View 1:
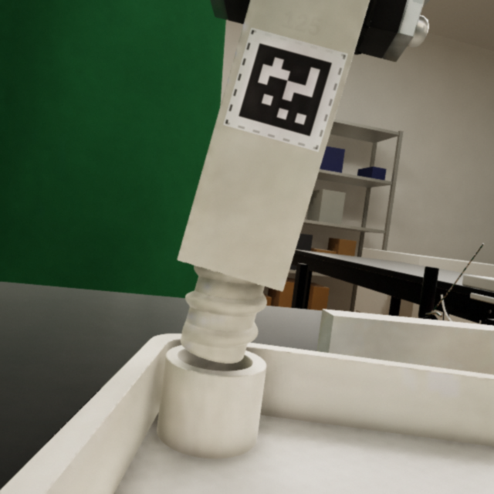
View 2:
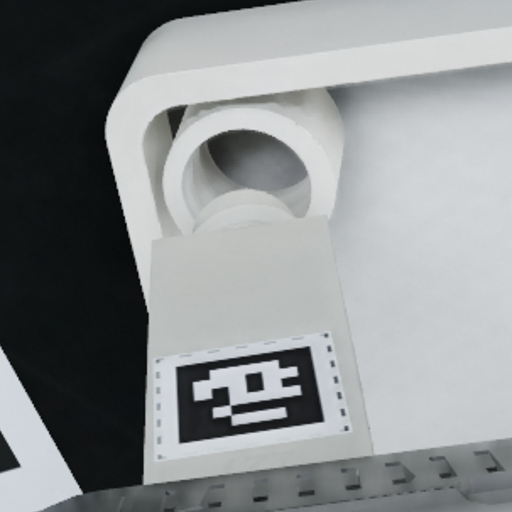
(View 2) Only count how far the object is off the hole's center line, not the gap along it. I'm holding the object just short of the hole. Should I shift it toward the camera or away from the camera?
I should shift it toward the camera.

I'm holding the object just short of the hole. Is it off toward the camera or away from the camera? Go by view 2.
It's off away from the camera.

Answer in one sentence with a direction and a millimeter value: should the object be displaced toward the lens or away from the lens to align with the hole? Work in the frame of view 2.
It should be displaced 7.4 mm toward the lens.

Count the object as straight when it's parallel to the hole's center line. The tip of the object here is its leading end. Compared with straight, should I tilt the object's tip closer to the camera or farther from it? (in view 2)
Closer to the camera.

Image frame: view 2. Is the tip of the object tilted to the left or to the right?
The tip is tilted to the left.

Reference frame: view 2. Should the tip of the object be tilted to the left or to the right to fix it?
The tip should be tilted to the right.

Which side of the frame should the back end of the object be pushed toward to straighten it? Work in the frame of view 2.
Left

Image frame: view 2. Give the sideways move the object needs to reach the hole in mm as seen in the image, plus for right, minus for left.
-2.1 mm
